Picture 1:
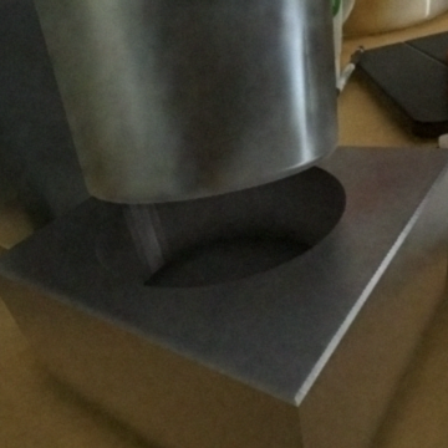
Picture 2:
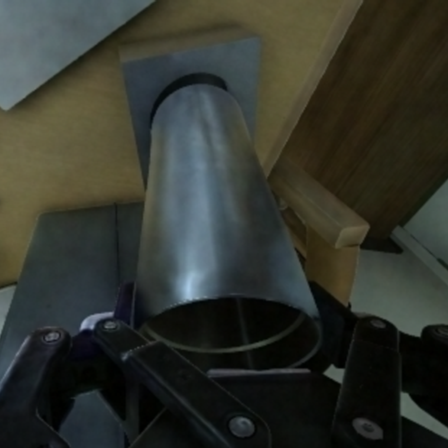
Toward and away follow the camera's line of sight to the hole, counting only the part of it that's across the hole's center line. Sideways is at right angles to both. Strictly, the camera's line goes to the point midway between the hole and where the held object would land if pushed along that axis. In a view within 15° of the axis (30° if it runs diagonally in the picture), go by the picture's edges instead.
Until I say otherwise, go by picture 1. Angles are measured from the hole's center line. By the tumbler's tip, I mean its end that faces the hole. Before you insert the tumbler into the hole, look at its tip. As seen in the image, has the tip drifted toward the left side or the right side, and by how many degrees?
The left side, 3 degrees

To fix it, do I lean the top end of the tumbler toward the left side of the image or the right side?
Left side

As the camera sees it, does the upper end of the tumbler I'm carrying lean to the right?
Yes

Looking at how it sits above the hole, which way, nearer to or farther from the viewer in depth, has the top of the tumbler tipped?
Away from the viewer

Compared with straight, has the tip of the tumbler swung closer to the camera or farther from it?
closer

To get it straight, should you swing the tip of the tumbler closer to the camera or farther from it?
farther

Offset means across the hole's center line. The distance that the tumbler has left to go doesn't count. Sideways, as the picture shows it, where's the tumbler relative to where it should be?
Too far right

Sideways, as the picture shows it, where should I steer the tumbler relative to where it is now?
Further left

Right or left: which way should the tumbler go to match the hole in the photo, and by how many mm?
Left, 1.6 mm
